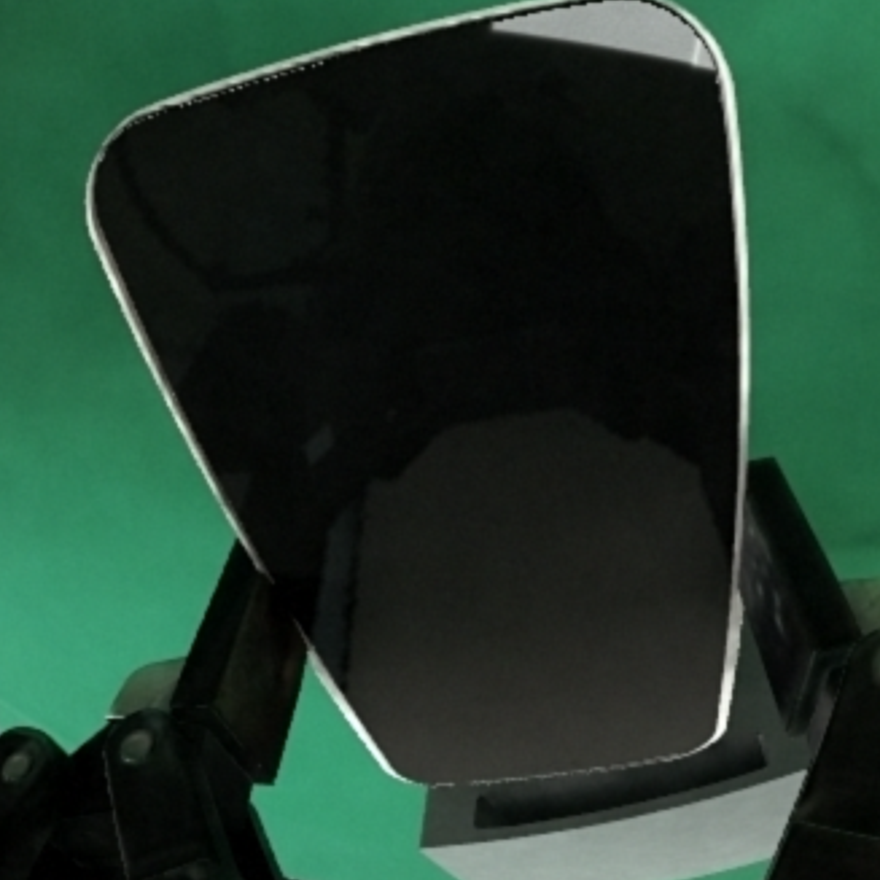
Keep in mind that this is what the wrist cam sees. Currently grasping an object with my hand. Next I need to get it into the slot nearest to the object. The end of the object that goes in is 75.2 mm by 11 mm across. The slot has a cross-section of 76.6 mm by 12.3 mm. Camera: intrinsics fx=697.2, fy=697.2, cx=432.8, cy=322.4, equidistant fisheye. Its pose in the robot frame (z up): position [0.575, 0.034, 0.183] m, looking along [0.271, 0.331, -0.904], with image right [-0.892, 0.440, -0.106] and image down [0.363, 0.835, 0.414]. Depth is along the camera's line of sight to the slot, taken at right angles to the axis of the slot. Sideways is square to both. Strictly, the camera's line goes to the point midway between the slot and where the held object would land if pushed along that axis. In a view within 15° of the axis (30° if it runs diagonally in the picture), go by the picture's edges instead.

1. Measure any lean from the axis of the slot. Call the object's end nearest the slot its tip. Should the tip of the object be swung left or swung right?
It should be swung right.
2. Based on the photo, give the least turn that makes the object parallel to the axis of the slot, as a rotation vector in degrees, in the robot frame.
[4, 0, 13]
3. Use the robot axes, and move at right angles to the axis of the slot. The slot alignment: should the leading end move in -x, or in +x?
-x
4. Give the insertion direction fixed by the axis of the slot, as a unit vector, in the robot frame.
[0.00, 1.00, 0.00]
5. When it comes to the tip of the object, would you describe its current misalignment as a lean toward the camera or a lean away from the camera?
Away
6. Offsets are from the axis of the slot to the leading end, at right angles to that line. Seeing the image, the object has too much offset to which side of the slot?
The left
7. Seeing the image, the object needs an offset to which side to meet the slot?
The right
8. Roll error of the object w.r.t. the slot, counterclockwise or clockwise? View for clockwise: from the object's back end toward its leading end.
Counterclockwise
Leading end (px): (557, 760)
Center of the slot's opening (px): (616, 786)
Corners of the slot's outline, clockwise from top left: (476, 792), (760, 725), (771, 766), (473, 831)
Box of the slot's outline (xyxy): [473, 725, 771, 831]
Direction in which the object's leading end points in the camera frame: [0.23, 0.86, 0.45]
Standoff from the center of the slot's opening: 21.8 mm
